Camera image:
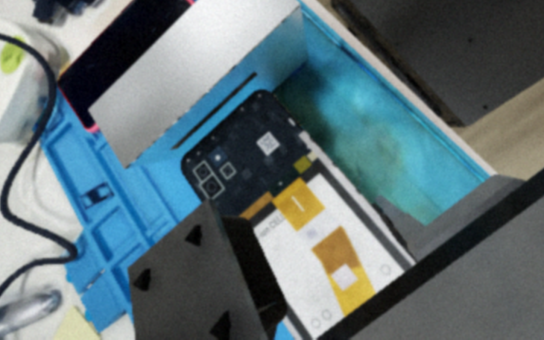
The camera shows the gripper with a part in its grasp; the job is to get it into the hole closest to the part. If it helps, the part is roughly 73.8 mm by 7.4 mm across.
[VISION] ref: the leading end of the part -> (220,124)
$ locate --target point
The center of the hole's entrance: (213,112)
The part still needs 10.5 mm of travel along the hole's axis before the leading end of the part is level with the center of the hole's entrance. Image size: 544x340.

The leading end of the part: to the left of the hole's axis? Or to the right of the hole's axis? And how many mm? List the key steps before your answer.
Leading end at (220,124), hole at (213,112)
Gap along the axis ≈ 10.5 mm
Pushed straight in, it lands at (210,111)
Its miss has a component of 2.5 px to the left
Scale that way ≈ 1.59 px/mm
Offset = 2.5 / 1.59 = 1.6 mm
Answer: 1.6 mm left
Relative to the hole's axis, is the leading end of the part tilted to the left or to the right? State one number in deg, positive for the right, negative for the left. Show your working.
Leading end at (220,124)
50 mm back along its center line: (272,191)
If it were straight, that would be at (272,191)
The difference has a component of 0.1 px to the left
At about 1.81 px/mm, that's 0.1 / 1.81 = 0.1 mm
Its rear end leans asin(0.1 / 50) = 0° that way
Answer: 0
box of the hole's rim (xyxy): [169, 71, 257, 150]
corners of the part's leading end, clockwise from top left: (179,159), (257,87), (260,89), (185,157)
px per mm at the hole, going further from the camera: 0.5
